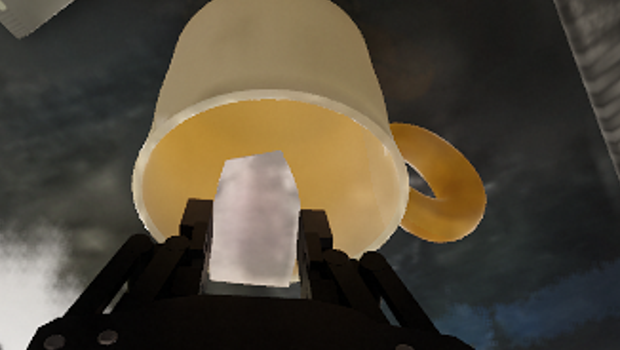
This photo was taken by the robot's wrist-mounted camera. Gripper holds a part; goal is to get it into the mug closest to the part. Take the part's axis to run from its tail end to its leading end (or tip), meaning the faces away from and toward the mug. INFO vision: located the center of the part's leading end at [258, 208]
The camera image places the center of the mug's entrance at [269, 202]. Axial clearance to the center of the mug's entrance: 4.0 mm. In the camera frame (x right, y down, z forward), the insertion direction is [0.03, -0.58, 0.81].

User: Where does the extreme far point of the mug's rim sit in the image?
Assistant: [267, 280]

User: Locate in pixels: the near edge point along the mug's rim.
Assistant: [272, 99]

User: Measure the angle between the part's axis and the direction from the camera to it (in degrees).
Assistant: 42.1 degrees

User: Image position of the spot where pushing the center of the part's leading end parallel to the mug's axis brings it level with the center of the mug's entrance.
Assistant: [258, 199]

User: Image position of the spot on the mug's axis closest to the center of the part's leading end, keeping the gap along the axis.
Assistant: [269, 211]

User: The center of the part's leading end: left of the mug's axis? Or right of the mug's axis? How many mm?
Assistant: Left, 4 mm

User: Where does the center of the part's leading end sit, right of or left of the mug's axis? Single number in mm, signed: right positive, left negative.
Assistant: -4

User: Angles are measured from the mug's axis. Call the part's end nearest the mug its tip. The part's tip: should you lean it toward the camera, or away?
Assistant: toward

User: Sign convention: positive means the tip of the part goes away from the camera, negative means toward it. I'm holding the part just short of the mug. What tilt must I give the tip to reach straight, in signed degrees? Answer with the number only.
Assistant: -6.5
